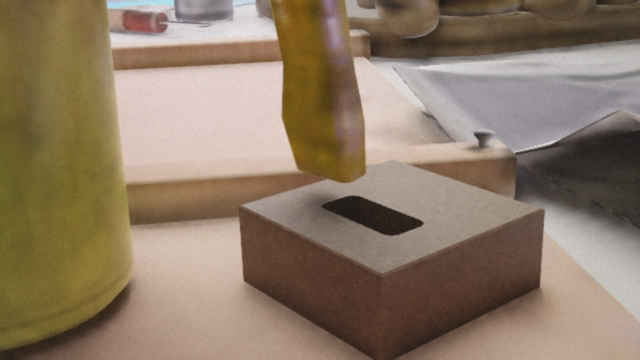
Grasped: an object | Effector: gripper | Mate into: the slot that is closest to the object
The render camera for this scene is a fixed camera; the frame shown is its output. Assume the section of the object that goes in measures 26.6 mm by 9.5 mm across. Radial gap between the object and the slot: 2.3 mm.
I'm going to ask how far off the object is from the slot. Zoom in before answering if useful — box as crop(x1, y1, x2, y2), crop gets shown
crop(190, 0, 540, 350)
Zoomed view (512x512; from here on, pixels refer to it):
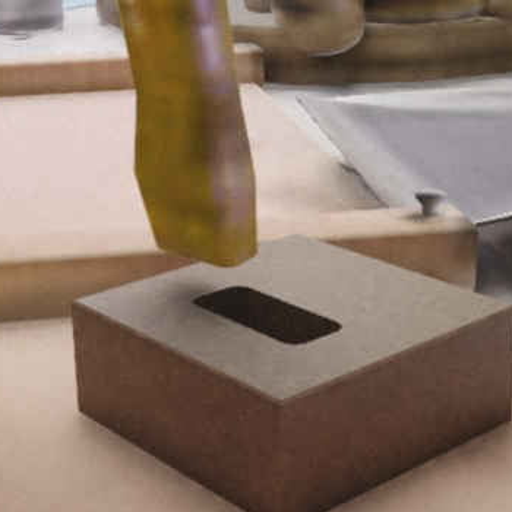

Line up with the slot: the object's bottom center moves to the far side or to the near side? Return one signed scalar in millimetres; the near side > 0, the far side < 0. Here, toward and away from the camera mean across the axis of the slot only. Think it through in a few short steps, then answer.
Bottom at [206, 254], slot at [265, 313]
Gap along the axis ≈ 7.8 mm
Pushed straight in, it lands at [207, 290]
Its miss has a component of 24.3 px to the far side
Scale that way ≈ 1.86 px/mm
Offset = 24.3 / 1.86 = 13.1 mm
So: 13.1

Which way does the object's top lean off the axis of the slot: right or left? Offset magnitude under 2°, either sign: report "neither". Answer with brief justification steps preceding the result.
Bottom at [206, 254]
30 mm back along its center line: [181, 114]
If it were straight, that would be at [202, 107]
The difference has a component of 20.6 px left
At about 5.21 px/mm, that's 20.6 / 5.21 = 4.0 mm
Its top leans asin(4.0 / 30) = 8° that way, so its bottom points right
So: Left

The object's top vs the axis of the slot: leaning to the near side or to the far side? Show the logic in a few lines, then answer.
If it were straight, the object would be seen about 71° from end-on
It's seen about 64° from end-on
Its top leans 71 - 64 = 7° to the near side, so its bottom points to the far side
So: Near side

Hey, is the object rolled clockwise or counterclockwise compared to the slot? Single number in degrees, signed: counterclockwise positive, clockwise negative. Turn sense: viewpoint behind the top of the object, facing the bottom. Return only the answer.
7
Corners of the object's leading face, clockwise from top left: [153, 252], [182, 234], [262, 255], [233, 275]
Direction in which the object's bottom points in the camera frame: [0.16, 0.88, 0.44]
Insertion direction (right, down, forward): [0.03, 0.94, 0.34]
